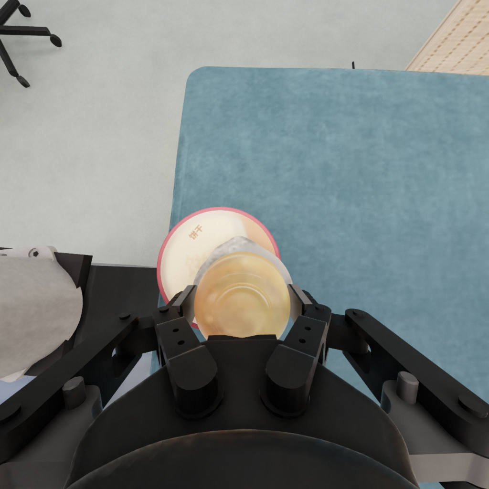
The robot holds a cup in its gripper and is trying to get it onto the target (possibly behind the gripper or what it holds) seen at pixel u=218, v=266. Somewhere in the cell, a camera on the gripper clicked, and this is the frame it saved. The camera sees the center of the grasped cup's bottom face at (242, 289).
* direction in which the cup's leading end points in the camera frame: [0.00, 0.08, 1.00]
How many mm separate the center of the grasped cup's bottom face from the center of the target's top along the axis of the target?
Can't tell exactly from nearly end-on: about 0 to 13 mm. A side view would help.
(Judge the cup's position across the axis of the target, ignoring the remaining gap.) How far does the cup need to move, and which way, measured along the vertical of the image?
21.1 mm toward the top
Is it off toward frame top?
No
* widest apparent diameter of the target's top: 127 px
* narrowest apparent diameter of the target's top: 123 px
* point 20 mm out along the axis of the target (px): (215, 265)
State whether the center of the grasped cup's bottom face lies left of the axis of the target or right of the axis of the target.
right
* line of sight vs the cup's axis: 9°
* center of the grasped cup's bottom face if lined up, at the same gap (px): (218, 266)
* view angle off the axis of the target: 8°
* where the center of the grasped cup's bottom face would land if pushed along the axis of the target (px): (242, 288)
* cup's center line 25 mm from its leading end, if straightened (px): (241, 292)
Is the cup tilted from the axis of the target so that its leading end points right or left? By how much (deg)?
0°
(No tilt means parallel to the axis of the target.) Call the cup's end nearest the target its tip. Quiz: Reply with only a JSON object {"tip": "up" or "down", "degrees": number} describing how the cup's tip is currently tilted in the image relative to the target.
{"tip": "up", "degrees": 4}
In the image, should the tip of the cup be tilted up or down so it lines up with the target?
down
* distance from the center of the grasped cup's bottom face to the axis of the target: 30.7 mm
